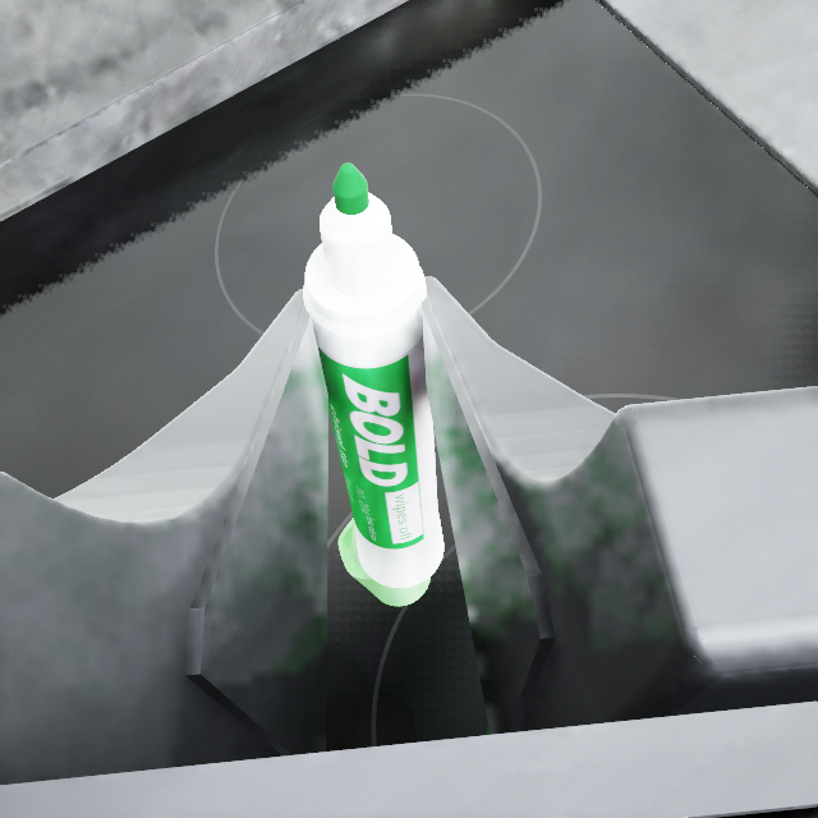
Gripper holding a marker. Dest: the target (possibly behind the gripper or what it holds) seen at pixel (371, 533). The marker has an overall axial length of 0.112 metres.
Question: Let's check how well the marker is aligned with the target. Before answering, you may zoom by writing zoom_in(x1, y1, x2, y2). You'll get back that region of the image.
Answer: zoom_in(310, 470, 520, 680)
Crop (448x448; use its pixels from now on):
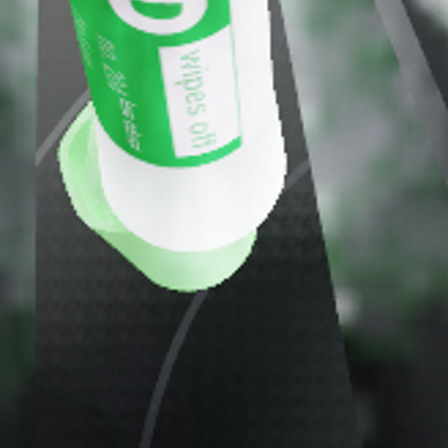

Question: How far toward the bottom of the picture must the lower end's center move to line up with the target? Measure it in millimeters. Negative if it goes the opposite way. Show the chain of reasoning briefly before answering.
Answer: Lower end at (192, 165), target at (130, 134)
Gap along the axis ≈ 3.4 mm
Pushed straight on, it lands at (200, 177)
Its miss has a component of 49.5 px toward the bottom of the picture
Scale that way ≈ 8.85 px/mm
Offset = 49.5 / 8.85 = 5.6 mm
Final answer: -5.6

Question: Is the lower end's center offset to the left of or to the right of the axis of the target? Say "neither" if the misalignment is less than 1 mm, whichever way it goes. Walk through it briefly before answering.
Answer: Lower end at (192, 165), target at (130, 134)
Gap along the axis ≈ 3.4 mm
Pushed straight on, it lands at (200, 177)
Its miss has a component of 71.3 px to the right
Scale that way ≈ 9.24 px/mm
Offset = 71.3 / 9.24 = 7.7 mm
Final answer: right

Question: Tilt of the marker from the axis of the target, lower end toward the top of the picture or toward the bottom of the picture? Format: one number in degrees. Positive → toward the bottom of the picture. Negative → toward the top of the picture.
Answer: 2

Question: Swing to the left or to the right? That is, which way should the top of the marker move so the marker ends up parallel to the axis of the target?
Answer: left

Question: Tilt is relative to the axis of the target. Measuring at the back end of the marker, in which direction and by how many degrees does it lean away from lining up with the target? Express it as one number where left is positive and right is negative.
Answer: -10°
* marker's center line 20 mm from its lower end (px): (180, 78)
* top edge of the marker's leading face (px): (193, 82)
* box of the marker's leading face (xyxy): [101, 82, 284, 252]
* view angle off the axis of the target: 28°
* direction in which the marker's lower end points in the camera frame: [0.05, 0.53, 0.85]
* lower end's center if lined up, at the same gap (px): (121, 122)
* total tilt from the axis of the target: 10°
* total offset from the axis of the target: 9.5 mm
